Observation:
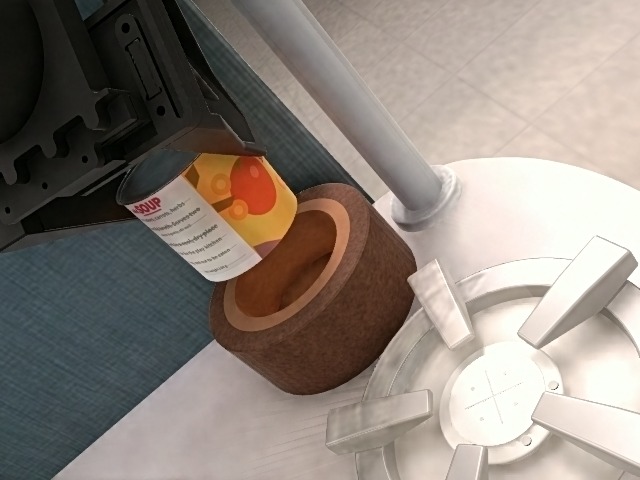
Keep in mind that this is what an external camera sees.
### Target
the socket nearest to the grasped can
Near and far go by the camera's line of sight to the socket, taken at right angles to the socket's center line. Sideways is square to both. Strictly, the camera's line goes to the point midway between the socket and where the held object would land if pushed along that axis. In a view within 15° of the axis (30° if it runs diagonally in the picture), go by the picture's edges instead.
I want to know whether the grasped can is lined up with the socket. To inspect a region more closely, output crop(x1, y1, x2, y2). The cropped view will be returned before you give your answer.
crop(90, 130, 360, 400)
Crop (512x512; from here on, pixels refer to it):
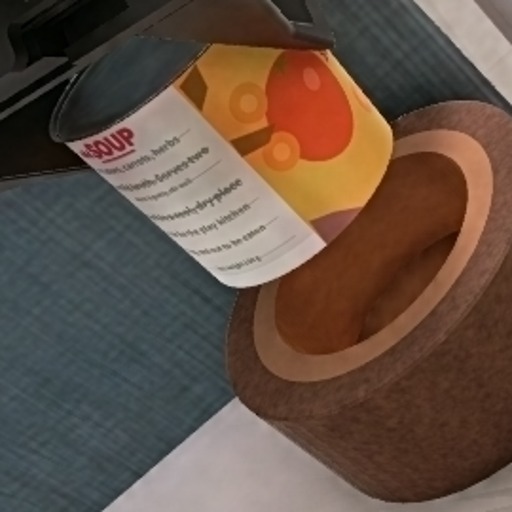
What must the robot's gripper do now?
Swing the grasped can's tail end 3.8° toward the bottom of the picture, pivoting on its leading end. Move the grasped can 2.7 mm to the near side. Then slide it straight in.
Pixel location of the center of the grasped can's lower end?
(300, 197)
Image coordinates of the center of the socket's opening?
(367, 249)
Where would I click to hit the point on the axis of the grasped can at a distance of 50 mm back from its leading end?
(167, 58)
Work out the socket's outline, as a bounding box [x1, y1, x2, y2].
[274, 151, 467, 355]
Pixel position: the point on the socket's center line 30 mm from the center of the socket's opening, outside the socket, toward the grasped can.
(292, 180)
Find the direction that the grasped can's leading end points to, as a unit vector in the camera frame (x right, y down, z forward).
[0.57, 0.65, 0.50]
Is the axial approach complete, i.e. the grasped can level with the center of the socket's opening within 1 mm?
no
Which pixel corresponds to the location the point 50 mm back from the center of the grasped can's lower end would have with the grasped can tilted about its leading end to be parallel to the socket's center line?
(159, 69)
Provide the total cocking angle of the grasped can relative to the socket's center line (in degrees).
4.2°
